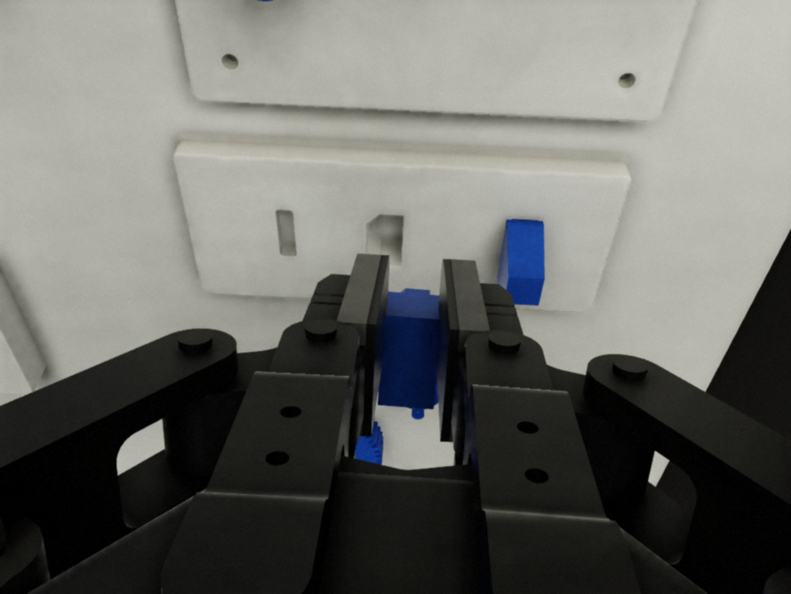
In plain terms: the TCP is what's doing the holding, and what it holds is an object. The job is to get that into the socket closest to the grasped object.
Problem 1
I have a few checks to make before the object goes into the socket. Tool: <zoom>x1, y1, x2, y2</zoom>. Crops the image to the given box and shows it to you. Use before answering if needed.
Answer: <zoom>290, 140, 650, 500</zoom>
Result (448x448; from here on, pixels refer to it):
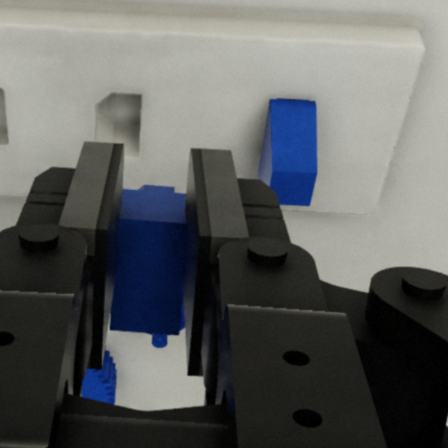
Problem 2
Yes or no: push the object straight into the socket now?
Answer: No. Swing the object's tail end 26° away from the camera, pivoting on its leading end. Move the object 8.3 mm left. Then guide it straight in.
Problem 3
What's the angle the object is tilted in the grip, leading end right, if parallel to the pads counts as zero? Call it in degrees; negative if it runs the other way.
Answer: 0
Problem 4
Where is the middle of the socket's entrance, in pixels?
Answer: (117, 126)
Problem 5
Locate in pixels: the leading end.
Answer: (150, 224)
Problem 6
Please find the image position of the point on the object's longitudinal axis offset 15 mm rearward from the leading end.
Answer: (149, 253)
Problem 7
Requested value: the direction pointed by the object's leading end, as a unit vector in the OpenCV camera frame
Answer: [0.04, -0.32, 0.95]
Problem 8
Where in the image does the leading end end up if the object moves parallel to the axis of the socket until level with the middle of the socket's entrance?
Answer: (155, 126)
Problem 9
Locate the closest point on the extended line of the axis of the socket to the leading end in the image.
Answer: (109, 224)
